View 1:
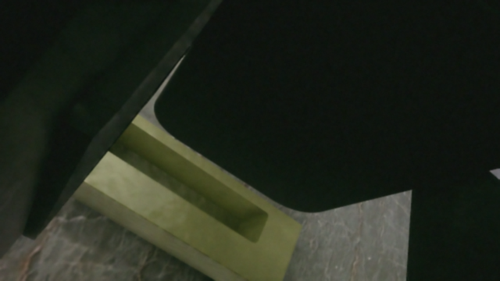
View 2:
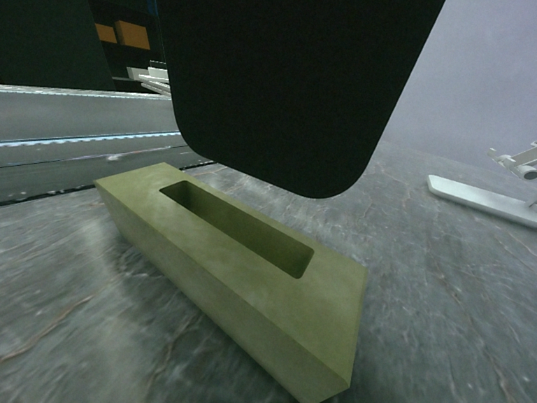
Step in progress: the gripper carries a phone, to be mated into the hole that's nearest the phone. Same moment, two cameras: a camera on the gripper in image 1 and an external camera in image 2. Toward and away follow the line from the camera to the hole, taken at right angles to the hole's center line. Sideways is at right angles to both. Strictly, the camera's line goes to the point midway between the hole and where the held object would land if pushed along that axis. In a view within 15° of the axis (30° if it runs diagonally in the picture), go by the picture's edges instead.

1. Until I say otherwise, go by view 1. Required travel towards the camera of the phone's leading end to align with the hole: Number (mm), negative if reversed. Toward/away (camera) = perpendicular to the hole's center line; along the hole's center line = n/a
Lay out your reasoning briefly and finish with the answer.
View 1: leading end at (232, 160), hole at (192, 183)
View 2: leading end at (252, 170), hole at (226, 216)
Let g be the gap along the axis, d the offset away from view 1's camera, and s the offset downward in view 1
s ≈ 0.2 mm
In view 1 it looks 18.4 mm out along the axis: 0.39 g + 0.92 d = 18.4
In view 2 it looks 18.2 mm out along the axis: 0.76 g + 0.19 d - 0.62 s = 18.2
Solving: g = 21.4 mm, d = 10.9 mm
So: +10.9

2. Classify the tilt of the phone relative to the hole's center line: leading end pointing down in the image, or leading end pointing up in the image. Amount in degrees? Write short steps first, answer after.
Leading end at (232, 160)
50 mm back along its center line: (304, 115)
If it were straight, that would be at (306, 118)
The difference has a component of 3.0 px up in the image
At about 3.38 px/mm, that's 3.0 / 3.38 = 0.9 mm
Its back end leans asin(0.9 / 50) = 1° that way, so its leading end points down in the image
So: 1 deg down

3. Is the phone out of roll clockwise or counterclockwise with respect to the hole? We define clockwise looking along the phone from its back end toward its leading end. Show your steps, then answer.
Across its leading end, its midline runs from (170, 120) to (288, 196)
Matched to the hole, that would run from (171, 119) to (287, 198)
So it's rolled about 2° counterclockwise
So: counterclockwise
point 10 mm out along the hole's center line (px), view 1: (200, 178)
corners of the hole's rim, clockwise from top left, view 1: (122, 116), (269, 214), (256, 245), (100, 146)
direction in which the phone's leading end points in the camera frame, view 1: [-0.47, 0.31, 0.83]
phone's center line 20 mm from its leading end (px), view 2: (256, 116)
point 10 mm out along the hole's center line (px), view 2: (226, 198)
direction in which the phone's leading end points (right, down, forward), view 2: [-0.12, 0.82, 0.55]
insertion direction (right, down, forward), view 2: [-0.13, 0.81, 0.57]
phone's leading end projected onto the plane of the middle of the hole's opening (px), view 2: (249, 211)
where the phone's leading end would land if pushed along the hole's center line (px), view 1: (211, 172)
